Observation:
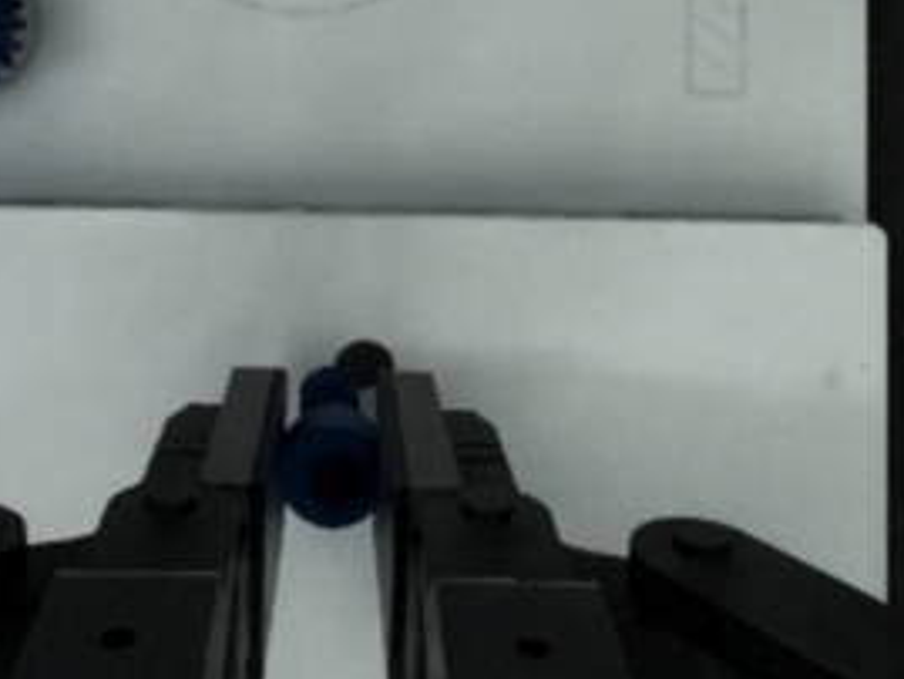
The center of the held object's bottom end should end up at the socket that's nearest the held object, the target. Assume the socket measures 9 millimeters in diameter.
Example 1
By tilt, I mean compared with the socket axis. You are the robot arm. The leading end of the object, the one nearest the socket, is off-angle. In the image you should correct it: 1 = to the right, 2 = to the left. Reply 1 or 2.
1
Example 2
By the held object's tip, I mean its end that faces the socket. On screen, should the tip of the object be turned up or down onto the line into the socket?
down
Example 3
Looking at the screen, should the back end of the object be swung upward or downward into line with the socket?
upward
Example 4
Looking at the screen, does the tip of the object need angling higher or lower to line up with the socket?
Lower
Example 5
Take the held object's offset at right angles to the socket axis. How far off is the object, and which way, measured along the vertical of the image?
2.6 mm toward the bottom
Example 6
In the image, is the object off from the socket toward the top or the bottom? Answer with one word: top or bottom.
bottom
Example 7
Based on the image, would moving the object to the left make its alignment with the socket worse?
Yes
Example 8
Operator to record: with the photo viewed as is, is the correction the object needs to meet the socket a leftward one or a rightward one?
Rightward
